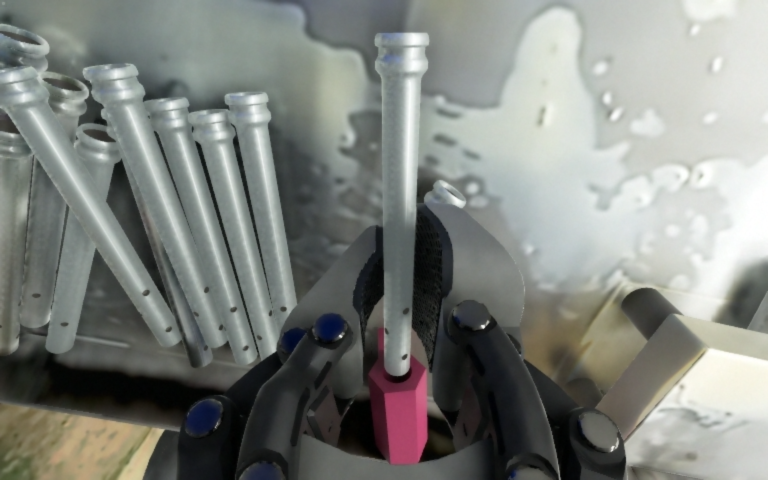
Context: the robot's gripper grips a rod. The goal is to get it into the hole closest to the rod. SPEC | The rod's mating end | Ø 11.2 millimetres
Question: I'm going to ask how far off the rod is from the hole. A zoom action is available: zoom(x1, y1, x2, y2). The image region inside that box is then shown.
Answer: zoom(310, 250, 450, 390)
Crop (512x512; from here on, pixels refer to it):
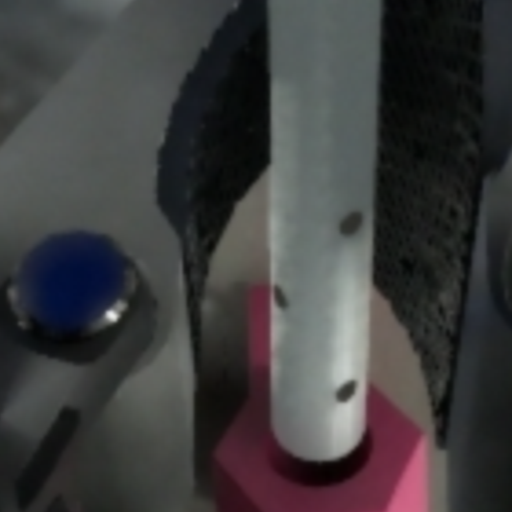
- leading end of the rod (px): [318, 426]
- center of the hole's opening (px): [318, 442]
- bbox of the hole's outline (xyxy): [263, 401, 373, 487]
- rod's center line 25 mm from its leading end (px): [320, 267]
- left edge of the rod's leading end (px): [271, 427]
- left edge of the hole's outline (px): [263, 446]
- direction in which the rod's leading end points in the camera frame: [0.01, 0.87, 0.49]
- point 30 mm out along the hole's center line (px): [305, 243]
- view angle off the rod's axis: 41.7°
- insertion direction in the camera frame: [0.06, 0.89, 0.45]

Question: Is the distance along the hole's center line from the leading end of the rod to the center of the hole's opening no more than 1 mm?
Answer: yes
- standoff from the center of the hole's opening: 0.7 mm
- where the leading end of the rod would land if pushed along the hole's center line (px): [318, 430]

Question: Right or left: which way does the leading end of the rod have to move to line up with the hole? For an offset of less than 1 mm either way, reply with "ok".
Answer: ok

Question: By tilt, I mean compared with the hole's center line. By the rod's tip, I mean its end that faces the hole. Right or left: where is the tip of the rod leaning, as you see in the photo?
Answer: left

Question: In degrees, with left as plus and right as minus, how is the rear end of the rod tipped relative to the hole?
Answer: -3.2°

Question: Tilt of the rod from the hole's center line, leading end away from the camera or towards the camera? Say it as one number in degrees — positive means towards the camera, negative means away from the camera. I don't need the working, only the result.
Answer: -2.2

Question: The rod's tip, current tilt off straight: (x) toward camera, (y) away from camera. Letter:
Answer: y

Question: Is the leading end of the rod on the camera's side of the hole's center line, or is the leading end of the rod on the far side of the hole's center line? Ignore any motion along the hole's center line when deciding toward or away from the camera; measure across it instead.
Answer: far side

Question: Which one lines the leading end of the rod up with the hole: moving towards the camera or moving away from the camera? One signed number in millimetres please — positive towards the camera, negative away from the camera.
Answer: 1.9
